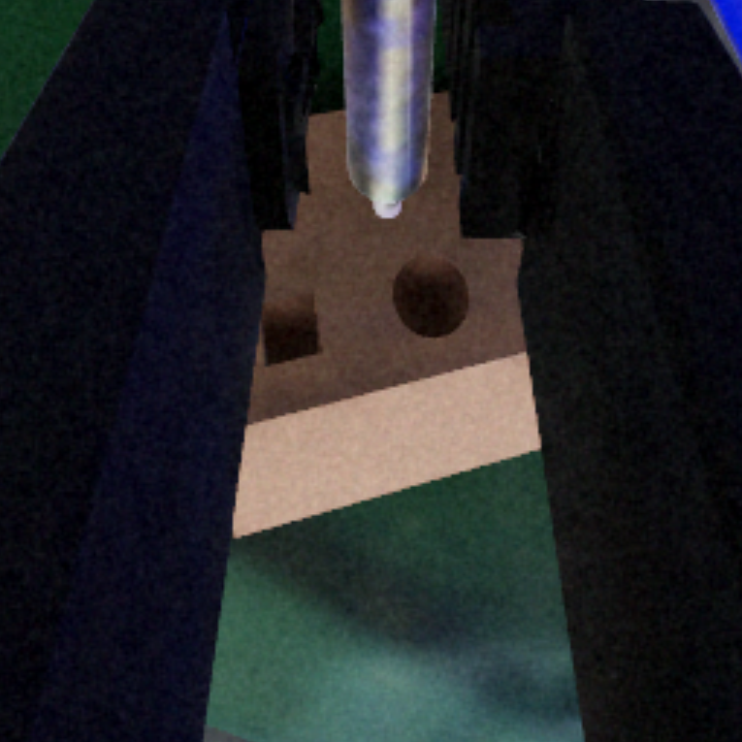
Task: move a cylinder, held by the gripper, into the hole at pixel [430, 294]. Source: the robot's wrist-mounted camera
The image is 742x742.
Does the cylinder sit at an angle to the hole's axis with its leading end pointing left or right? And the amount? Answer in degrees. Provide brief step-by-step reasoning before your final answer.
Leading end at [387, 209]
30 mm back along its center line: [388, 63]
If it were straight, that would be at [392, 61]
The difference has a component of 3.6 px left
At about 8.22 px/mm, that's 3.6 / 8.22 = 0.4 mm
Its rear end leans asin(0.4 / 30) = 1° that way, so its leading end points right
Answer: 1 deg right
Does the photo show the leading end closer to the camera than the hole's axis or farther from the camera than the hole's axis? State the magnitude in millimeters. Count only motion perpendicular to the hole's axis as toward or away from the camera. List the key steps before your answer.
Leading end at [387, 209], hole at [430, 294]
Gap along the axis ≈ 29.8 mm
Pushed straight in, it lands at [383, 319]
Its miss has a component of 30.5 px closer to the camera
Scale that way ≈ 6.62 px/mm
Offset = 30.5 / 6.62 = 4.6 mm
Answer: 4.6 mm closer
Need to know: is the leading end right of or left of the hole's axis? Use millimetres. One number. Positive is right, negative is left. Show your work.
Leading end at [387, 209], hole at [430, 294]
Gap along the axis ≈ 29.8 mm
Pushed straight in, it lands at [383, 319]
Its miss has a component of 45.4 px left
Scale that way ≈ 6.06 px/mm
Offset = 45.4 / 6.06 = 7.5 mm
Answer: -7.5
